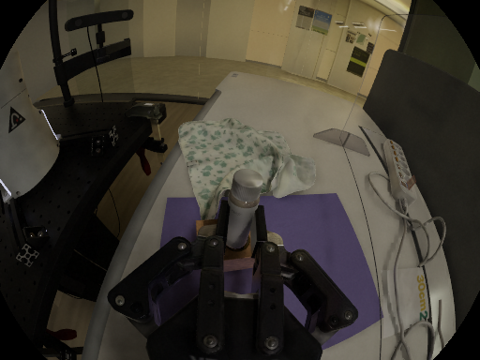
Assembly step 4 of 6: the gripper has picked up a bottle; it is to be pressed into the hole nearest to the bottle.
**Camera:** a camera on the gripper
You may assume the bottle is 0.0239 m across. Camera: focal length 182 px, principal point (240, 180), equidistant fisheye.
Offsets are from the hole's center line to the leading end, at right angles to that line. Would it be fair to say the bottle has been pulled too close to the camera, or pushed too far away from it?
pulled
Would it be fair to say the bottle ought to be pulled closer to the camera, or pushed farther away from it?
pushed
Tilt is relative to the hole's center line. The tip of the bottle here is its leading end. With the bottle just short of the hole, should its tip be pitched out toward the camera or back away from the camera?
Back away from the camera
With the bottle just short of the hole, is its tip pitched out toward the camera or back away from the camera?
Out toward the camera
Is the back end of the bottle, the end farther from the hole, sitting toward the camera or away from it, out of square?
Away from it
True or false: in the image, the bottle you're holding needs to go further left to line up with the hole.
False
